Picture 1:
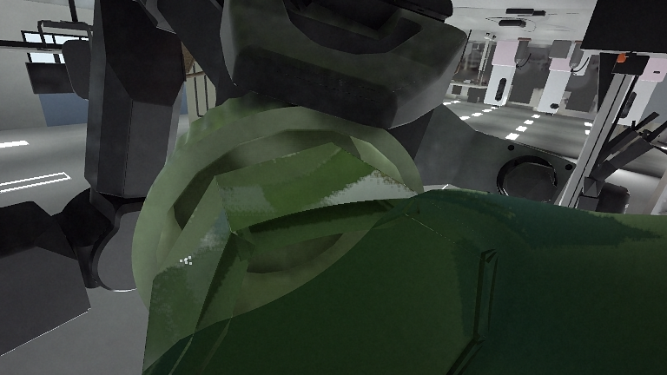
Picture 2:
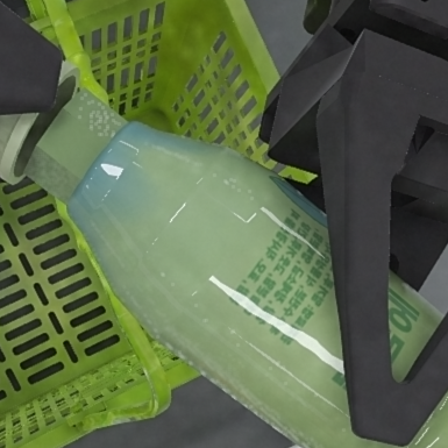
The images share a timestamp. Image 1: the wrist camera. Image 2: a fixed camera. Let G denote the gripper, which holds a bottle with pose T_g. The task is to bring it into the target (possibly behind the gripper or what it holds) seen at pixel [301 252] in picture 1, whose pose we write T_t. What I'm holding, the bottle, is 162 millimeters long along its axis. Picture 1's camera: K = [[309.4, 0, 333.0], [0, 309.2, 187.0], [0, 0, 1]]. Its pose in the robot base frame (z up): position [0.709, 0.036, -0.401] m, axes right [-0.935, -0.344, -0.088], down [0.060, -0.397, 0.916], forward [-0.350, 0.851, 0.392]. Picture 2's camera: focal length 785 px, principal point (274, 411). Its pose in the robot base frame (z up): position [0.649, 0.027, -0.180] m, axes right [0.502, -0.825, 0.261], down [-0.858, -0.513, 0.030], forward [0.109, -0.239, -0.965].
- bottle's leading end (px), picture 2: (55, 131)
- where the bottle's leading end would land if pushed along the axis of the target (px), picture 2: (45, 125)
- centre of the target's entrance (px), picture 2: (44, 126)
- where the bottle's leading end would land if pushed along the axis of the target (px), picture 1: (296, 253)
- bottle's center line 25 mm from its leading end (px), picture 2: (139, 198)
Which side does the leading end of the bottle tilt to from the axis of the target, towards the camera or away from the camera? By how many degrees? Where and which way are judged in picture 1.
0°
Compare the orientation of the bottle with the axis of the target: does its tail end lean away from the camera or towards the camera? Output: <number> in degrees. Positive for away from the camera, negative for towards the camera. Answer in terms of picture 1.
0
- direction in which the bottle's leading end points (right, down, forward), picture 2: [-0.77, -0.58, -0.26]
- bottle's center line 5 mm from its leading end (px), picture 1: (322, 300)
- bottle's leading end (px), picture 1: (303, 268)
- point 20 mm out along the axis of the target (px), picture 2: (116, 175)
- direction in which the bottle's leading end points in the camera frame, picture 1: [-0.42, -0.36, 0.83]
